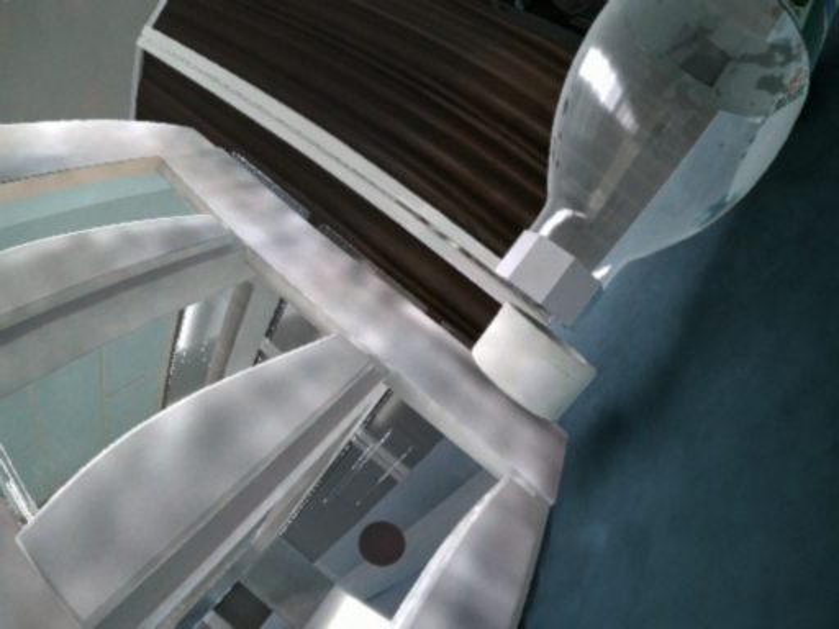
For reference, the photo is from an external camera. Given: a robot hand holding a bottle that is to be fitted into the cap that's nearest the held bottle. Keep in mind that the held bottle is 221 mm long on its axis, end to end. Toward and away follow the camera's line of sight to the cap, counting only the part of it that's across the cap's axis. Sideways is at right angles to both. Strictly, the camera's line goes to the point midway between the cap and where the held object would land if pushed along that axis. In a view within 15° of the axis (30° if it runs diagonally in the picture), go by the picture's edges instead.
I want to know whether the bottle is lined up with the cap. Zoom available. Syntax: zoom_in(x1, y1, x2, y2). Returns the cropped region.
zoom_in(290, 0, 750, 460)
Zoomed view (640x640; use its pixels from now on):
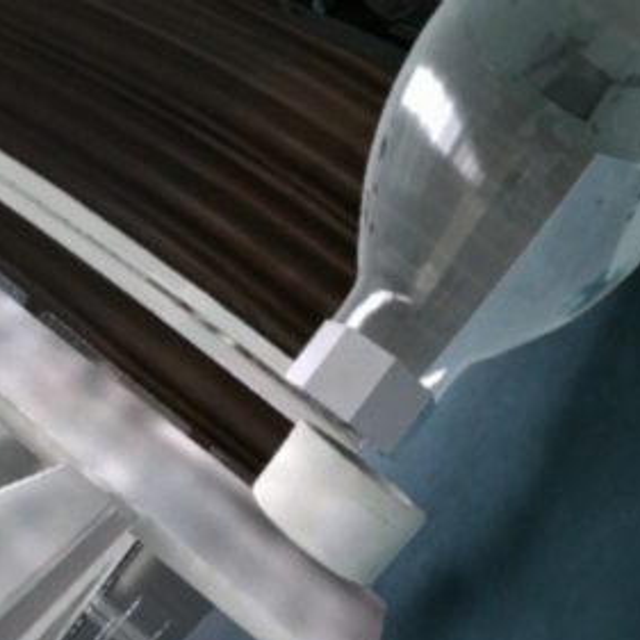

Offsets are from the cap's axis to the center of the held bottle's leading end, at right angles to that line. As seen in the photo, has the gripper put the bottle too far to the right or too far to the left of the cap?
It has put it too far to the left.

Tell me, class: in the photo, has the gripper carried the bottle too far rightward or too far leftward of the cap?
It has carried it too far leftward.

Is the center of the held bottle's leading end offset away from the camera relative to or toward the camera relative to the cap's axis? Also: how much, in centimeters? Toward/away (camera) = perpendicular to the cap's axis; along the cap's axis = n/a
Unclear from this view: somewhere between 2.3 cm toward and 0.1 cm away. A closer look or another angle would help.
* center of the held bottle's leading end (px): [339, 421]

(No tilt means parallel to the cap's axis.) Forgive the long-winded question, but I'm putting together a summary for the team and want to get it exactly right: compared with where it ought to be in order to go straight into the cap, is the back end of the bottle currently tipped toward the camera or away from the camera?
Away

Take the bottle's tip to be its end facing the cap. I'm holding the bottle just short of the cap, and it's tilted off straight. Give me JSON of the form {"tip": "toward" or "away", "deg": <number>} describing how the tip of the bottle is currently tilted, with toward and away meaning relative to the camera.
{"tip": "toward", "deg": 4}
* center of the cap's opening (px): [365, 467]
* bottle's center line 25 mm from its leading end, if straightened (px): [417, 315]
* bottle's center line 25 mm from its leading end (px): [417, 317]
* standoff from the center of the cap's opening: 0.4 cm
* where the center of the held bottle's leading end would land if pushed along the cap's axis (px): [325, 438]
